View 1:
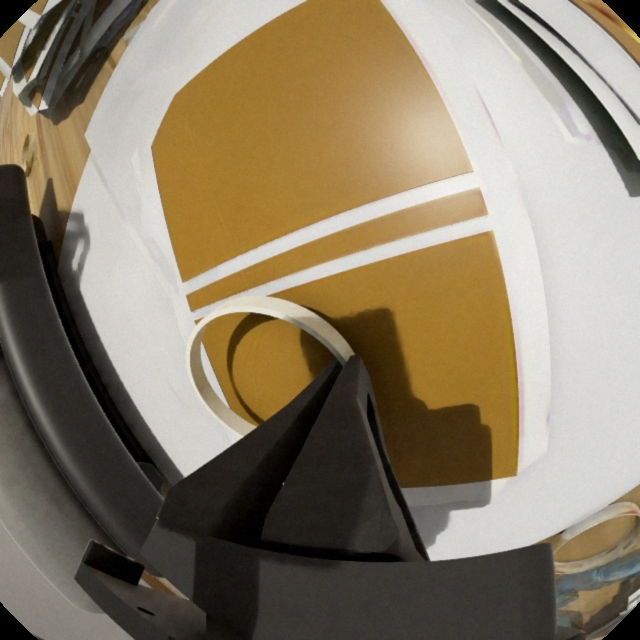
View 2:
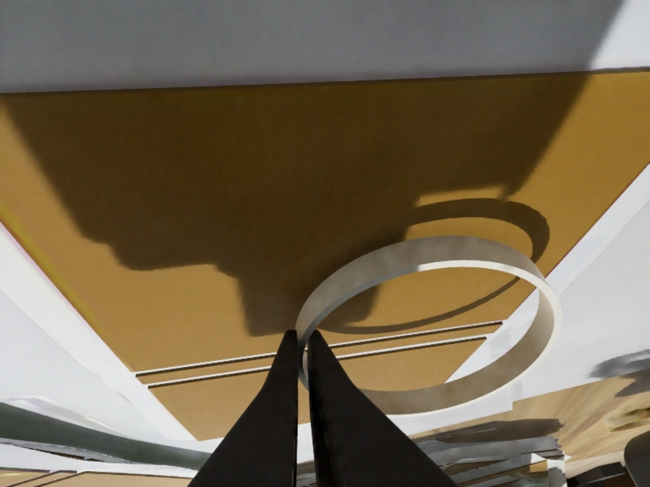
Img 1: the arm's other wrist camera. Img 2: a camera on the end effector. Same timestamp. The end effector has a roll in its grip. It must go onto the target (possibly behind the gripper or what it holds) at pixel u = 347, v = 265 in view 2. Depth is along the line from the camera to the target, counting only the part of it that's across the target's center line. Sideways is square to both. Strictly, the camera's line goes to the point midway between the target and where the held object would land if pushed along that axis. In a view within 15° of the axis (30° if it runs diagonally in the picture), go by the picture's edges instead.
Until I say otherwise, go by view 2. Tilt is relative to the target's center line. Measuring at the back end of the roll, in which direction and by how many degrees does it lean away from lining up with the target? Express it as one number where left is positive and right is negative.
+2°
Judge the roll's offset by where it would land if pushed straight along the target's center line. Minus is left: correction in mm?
-15.7 mm
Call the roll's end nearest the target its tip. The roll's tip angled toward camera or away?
away
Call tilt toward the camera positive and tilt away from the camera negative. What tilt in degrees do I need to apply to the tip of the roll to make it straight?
+13°
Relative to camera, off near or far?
Far
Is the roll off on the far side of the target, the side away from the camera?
Yes
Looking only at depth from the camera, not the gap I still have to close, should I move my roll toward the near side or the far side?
Toward the near side.
